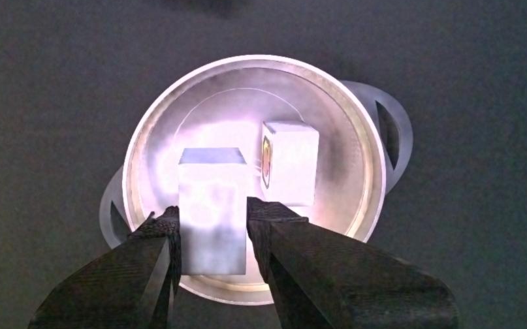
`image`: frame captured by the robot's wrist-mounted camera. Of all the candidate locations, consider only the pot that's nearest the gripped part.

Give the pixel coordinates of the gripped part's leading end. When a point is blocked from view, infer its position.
[211, 192]

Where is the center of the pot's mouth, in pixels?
[253, 192]

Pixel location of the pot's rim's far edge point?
[271, 300]

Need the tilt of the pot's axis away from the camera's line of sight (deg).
21 degrees

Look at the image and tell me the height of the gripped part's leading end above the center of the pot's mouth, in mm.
11.1 mm

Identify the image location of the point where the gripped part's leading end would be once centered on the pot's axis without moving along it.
[256, 201]

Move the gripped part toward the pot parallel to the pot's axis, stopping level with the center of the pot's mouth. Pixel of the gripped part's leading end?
[211, 184]

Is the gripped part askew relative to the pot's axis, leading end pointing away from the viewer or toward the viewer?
away

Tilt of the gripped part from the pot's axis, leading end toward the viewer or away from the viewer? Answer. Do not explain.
away

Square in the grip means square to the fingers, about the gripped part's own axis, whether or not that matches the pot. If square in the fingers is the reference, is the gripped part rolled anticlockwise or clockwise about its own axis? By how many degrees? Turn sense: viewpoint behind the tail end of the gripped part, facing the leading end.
clockwise, 3 degrees

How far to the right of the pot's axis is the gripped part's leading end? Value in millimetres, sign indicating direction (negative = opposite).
-17.7

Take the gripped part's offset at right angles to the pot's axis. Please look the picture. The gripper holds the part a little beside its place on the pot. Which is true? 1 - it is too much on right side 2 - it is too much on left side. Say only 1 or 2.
2

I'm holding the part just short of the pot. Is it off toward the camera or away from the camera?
It's off toward the camera.
